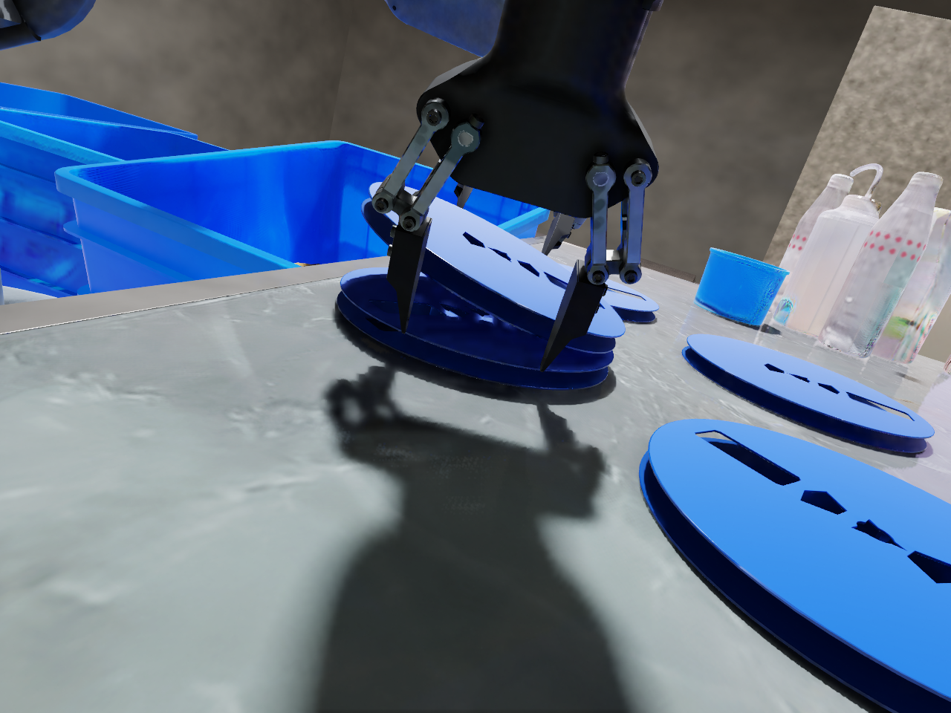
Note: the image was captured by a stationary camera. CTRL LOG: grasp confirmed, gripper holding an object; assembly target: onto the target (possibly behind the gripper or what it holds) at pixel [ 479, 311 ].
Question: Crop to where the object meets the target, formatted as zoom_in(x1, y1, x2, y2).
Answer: zoom_in(180, 50, 660, 530)
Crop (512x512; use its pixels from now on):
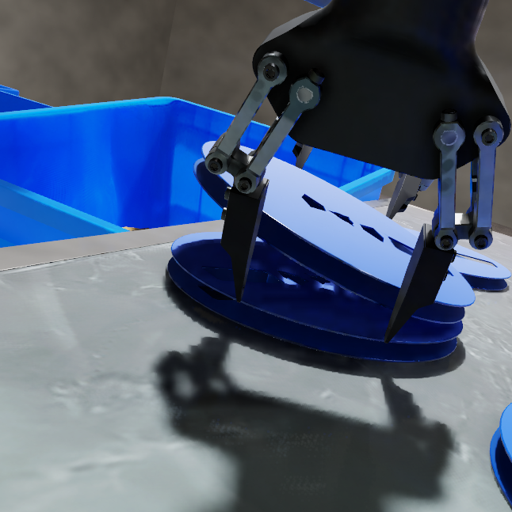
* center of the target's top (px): (320, 279)
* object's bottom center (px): (333, 235)
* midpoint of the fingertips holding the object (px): (338, 207)
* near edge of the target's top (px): (307, 323)
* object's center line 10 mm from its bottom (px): (342, 220)
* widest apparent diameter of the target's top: 303 px
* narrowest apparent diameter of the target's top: 75 px
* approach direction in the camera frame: [-0.26, 0.91, 0.32]
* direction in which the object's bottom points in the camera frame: [-0.47, 0.81, 0.35]
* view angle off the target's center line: 75.9 degrees
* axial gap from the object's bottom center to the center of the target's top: 2.77 cm
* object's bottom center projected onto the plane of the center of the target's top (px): (321, 279)
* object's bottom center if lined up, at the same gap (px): (332, 235)
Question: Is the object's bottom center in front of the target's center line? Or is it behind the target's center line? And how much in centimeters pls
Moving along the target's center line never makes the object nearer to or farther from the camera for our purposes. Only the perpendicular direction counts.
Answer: Hard to tell from this view: probably between 0.40 cm in front and 0.70 cm behind. I'd look again from closer, or from another side.
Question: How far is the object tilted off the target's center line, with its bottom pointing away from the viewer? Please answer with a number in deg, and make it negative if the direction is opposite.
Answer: 3.0
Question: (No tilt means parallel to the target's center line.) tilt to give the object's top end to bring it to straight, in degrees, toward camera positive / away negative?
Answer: -3.0°
